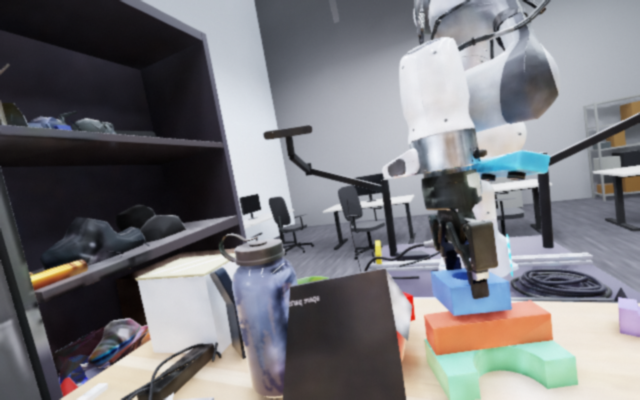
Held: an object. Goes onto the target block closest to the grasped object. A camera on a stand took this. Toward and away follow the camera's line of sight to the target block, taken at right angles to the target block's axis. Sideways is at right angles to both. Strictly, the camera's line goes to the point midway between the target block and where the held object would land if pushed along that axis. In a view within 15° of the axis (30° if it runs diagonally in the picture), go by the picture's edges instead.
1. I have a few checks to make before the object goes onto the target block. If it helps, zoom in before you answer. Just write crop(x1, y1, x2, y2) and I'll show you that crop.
crop(350, 150, 600, 400)
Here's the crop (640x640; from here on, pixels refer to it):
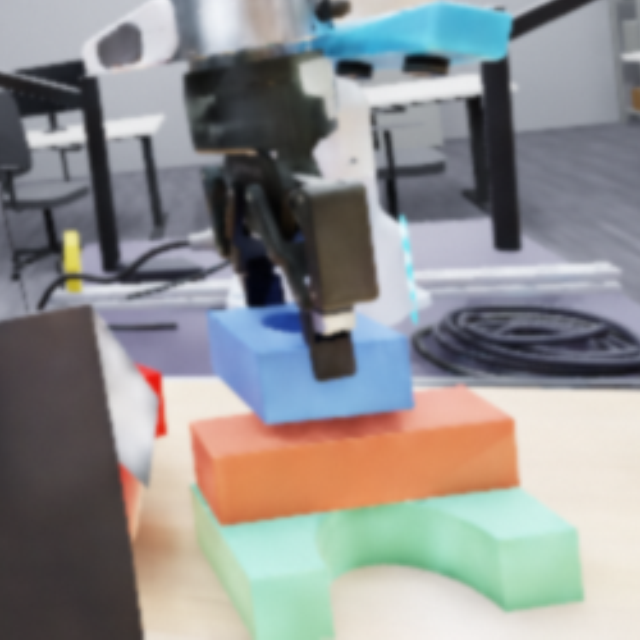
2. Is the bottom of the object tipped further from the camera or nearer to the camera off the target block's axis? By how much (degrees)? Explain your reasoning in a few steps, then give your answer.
If it were straight, the object would be seen about 63° from end-on
It's seen about 68° from end-on
Its top leans 68 - 63 = 5° further from the camera, so its bottom points nearer to the camera
=> nearer, 5°
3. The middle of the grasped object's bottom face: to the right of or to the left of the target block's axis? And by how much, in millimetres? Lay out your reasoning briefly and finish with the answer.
Bottom at (304, 389), target block at (341, 418)
Gap along the axis ≈ 5.0 mm
Pushed straight on, it lands at (305, 397)
Its miss has a component of 34.3 px to the left
Scale that way ≈ 2.1 px/mm
Offset = 34.3 / 2.1 = 16.3 mm
=> left, 16.3 mm
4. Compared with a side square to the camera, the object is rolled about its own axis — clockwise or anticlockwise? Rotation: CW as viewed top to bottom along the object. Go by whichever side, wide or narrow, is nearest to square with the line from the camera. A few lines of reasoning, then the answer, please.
Across its bottom, its midline runs from (236, 396) to (373, 381)
Square to the camera, that would run from (231, 385) to (383, 392)
So it's rolled about 23° anticlockwise
=> anticlockwise
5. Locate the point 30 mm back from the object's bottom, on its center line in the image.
(298, 336)
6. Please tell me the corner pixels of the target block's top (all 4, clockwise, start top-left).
(186, 420), (461, 382), (515, 416), (211, 457)
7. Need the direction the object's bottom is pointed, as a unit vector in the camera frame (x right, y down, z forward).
[0.12, 0.99, 0.02]
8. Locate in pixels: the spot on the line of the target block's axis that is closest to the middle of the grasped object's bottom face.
(340, 409)
